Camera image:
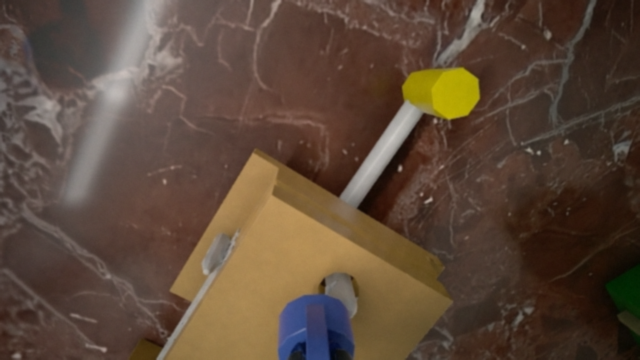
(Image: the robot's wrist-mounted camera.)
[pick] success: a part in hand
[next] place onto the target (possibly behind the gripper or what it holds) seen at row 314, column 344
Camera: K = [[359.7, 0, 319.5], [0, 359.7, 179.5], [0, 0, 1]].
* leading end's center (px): (314, 318)
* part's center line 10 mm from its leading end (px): (316, 347)
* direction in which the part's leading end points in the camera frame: [-0.06, -0.47, 0.88]
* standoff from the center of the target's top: 2.3 mm
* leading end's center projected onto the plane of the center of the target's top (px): (314, 313)

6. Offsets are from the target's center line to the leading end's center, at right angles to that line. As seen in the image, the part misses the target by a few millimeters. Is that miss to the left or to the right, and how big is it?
To the left, 9.2 mm

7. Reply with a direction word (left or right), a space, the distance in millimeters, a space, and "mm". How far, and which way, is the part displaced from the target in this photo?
left 9.2 mm

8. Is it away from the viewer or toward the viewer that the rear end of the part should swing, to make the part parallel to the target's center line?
toward

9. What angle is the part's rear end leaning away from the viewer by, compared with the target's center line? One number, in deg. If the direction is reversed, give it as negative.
11.9

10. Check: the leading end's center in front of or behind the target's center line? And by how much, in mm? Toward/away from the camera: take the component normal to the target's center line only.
in front, 1.5 mm

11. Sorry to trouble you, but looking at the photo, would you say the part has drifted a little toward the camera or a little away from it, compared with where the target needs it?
toward
